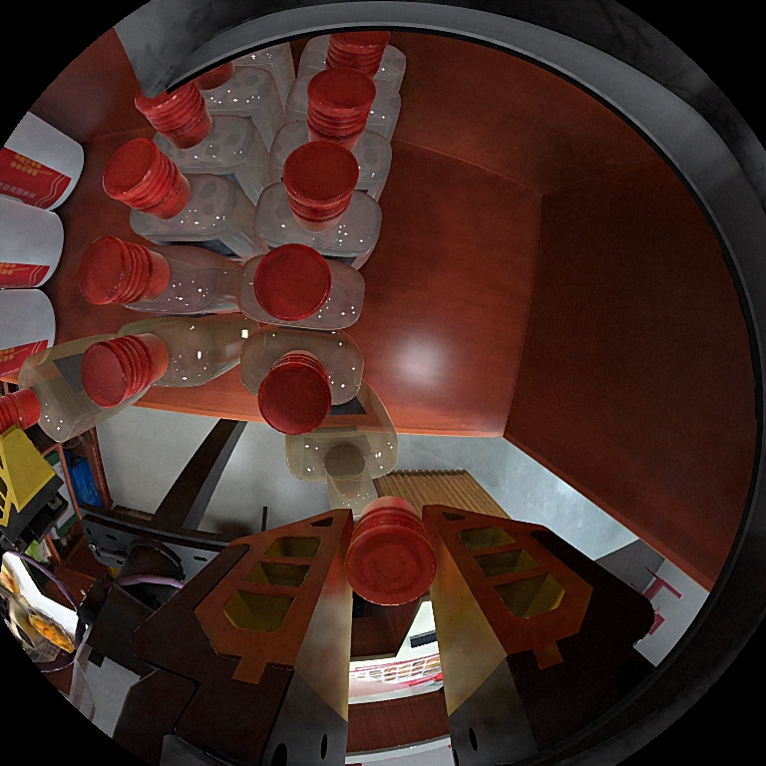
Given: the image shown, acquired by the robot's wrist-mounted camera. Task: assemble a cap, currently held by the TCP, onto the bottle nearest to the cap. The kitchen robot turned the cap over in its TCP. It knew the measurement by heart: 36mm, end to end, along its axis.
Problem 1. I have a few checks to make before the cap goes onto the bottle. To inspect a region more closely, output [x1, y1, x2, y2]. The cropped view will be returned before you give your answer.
[250, 450, 460, 660]
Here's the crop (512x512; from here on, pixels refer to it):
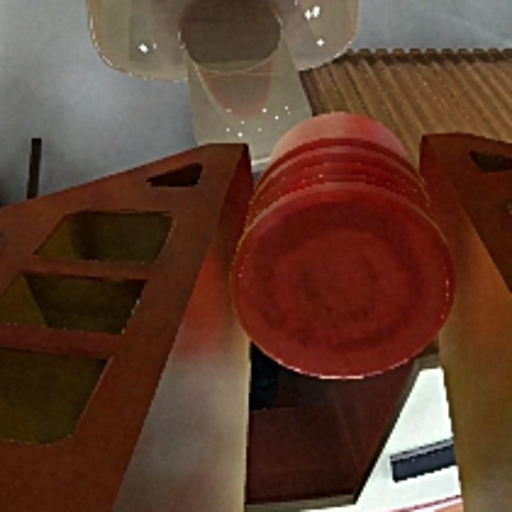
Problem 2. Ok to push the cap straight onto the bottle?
Not yet. Tilt the cap's rear end 7° right and 24° away from the camera, pivoting on its leading end. Move the cap 1.0 cm left and 0.4 cm toward the camera. Then push it straight on.
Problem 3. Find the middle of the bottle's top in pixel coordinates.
[253, 126]
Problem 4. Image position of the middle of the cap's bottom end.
[339, 179]
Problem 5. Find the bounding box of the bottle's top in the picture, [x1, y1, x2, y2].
[193, 75, 312, 172]
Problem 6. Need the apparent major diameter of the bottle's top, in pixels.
120 px
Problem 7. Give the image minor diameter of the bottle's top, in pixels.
94 px
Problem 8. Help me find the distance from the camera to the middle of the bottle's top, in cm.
11.8 cm
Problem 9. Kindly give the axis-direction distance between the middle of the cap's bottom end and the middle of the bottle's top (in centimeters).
1.3 cm
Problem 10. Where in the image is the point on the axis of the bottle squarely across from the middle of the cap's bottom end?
[266, 177]
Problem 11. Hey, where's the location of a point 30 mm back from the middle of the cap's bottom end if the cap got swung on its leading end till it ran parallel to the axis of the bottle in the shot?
[401, 335]
